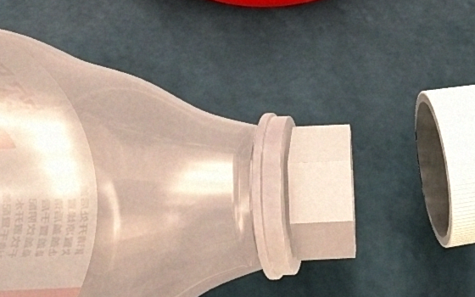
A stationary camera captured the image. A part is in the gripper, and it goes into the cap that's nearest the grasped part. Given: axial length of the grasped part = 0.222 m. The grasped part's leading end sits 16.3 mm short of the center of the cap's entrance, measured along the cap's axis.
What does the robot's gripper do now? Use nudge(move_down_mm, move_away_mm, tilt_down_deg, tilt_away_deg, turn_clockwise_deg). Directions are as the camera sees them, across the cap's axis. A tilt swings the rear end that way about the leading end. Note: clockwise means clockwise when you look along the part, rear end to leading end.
nudge(-1.9, 2.7, 6, -2, 0)
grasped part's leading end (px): (353, 190)
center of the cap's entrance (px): (431, 169)
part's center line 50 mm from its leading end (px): (95, 202)
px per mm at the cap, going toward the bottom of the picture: 4.9
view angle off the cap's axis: 80 degrees
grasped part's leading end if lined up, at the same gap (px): (351, 181)
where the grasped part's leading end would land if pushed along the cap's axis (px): (435, 178)
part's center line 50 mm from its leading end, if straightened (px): (93, 229)
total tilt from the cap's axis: 6 degrees
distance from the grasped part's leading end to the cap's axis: 3.3 mm
